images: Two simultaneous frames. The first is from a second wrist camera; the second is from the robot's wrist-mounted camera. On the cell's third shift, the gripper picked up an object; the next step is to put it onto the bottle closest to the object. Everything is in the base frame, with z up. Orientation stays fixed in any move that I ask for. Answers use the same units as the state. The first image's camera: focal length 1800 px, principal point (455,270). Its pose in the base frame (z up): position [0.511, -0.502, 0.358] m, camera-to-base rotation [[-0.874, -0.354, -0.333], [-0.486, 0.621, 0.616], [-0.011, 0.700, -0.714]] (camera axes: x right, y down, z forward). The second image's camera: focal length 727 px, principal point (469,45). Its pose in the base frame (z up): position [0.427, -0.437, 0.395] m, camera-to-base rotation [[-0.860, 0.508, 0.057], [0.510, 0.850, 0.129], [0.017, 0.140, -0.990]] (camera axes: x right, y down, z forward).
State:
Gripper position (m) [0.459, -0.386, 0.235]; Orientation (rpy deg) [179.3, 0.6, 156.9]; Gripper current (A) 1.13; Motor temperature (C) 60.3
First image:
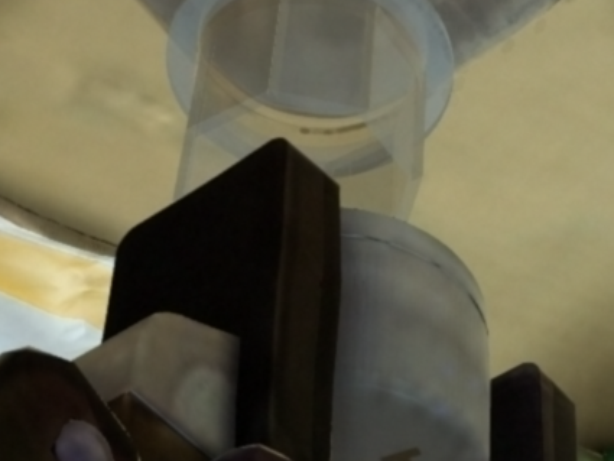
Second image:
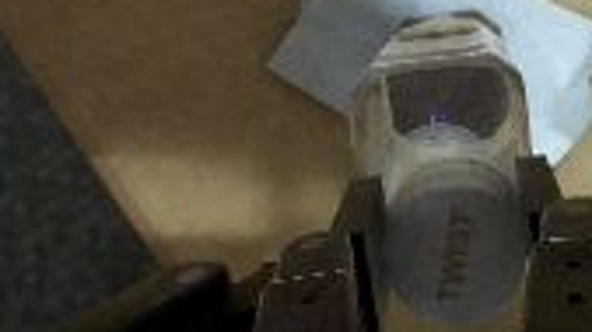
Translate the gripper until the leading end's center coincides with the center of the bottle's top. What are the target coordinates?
[0.464, -0.387, 0.218]
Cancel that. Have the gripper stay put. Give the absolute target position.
[0.459, -0.386, 0.235]
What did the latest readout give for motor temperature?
60.3 C
